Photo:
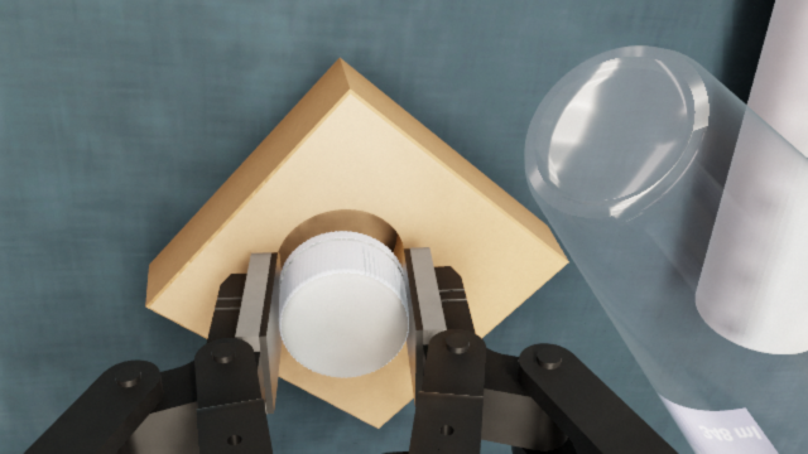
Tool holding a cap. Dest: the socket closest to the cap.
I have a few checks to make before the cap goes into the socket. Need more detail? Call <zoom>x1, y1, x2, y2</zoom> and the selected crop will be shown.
<zoom>210, 140, 490, 420</zoom>
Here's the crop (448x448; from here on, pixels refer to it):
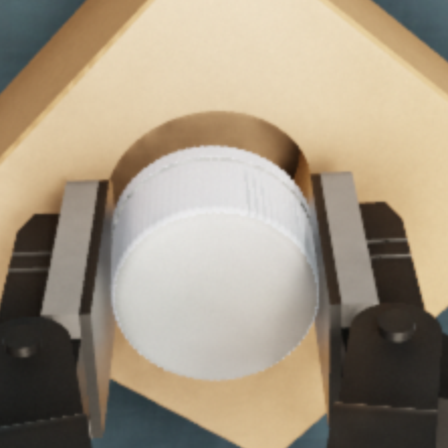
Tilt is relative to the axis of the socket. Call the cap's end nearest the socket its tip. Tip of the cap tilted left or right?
Right
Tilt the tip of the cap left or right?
Left
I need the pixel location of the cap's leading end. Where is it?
x=212, y=233
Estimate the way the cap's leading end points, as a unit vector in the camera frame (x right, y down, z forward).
[-0.06, -0.47, 0.88]
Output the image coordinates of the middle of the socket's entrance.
x=210, y=198
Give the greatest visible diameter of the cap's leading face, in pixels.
202
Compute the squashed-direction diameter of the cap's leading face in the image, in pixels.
171
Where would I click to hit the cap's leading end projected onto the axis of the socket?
x=215, y=222
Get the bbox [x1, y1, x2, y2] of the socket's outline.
[105, 111, 312, 278]
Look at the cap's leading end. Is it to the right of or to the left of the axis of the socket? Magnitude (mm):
0.8 mm left
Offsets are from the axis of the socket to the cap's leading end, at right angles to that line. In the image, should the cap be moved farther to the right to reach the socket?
Yes
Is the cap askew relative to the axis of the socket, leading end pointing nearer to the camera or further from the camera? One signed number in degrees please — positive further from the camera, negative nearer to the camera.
8
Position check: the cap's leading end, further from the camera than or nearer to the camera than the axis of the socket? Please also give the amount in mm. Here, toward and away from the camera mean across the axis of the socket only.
2.2 mm further
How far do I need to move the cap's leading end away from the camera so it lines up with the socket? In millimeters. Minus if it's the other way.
-2.2
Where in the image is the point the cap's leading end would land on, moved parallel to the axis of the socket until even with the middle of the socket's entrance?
x=207, y=209
